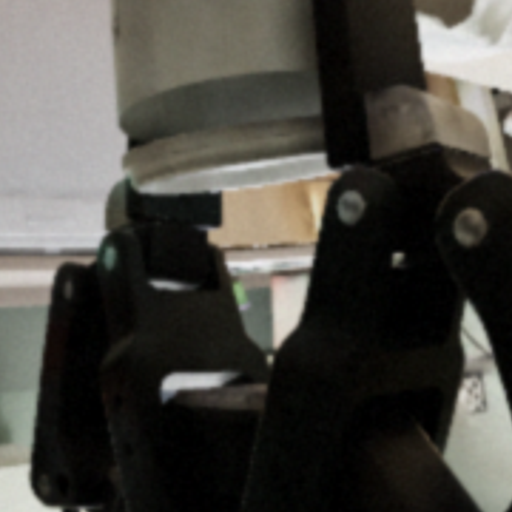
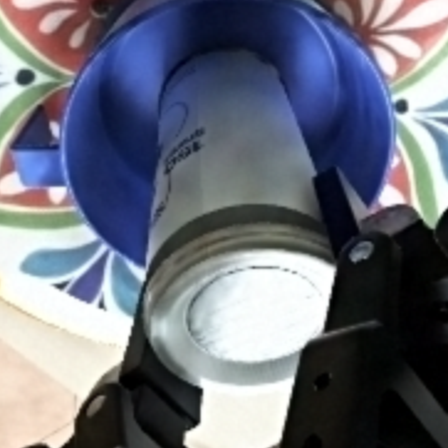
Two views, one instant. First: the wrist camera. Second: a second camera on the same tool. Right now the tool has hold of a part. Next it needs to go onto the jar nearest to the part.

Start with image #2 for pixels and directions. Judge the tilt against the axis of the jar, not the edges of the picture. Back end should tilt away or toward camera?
toward

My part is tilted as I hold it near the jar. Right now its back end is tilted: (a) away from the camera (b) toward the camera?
a

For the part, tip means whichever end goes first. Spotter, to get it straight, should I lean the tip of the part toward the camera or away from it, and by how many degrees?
Away from the camera, 5°
